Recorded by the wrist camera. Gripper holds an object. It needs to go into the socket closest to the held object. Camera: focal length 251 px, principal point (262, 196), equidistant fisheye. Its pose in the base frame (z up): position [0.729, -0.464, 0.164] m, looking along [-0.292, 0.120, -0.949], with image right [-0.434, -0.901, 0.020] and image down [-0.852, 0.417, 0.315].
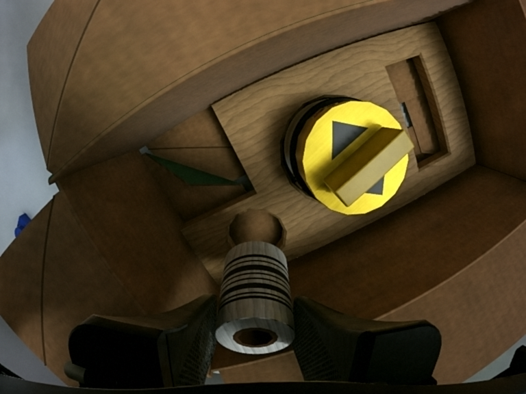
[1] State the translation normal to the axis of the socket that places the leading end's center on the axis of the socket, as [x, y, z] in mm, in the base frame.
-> [1.9, -1.0, 0.0]
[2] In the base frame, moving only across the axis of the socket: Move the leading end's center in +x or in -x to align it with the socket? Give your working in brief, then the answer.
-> Move right ≈ 0.0 mm, along [-0.46, -0.89, 0.00]
Move away from the camera ≈ -2.2 mm, along [-0.89, 0.46, 0.00]
x: 0.0 × -0.46 + -2.2 × -0.89 = 2.0 mm
Answer: +x
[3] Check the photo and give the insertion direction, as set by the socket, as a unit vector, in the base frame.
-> [0.00, 0.00, -1.00]
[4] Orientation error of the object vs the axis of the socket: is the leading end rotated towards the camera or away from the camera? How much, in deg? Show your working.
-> Leading end at (255, 264)
30 mm back along its center line: (255, 308)
If it were straight, that would be at (255, 300)
The difference has a component of 9.2 px away from the camera
At about 1.55 px/mm, that's 9.2 / 1.55 = 5.9 mm
Its back end leans asin(5.9 / 30) = 11° that way, so its leading end points towards the camera
Answer: Towards, 11 degrees
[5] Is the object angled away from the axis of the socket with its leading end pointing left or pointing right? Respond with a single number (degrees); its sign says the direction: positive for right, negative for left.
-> 0
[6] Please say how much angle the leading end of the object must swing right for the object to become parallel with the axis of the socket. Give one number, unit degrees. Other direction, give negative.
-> 0
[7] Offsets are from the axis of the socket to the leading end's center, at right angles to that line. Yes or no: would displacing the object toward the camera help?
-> Yes
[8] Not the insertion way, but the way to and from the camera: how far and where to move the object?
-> 2.2 mm closer to the camera
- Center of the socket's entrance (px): (255, 237)
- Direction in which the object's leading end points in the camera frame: [-0.02, -0.50, 0.87]
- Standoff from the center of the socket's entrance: 28.3 mm
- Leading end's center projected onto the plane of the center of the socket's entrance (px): (255, 240)
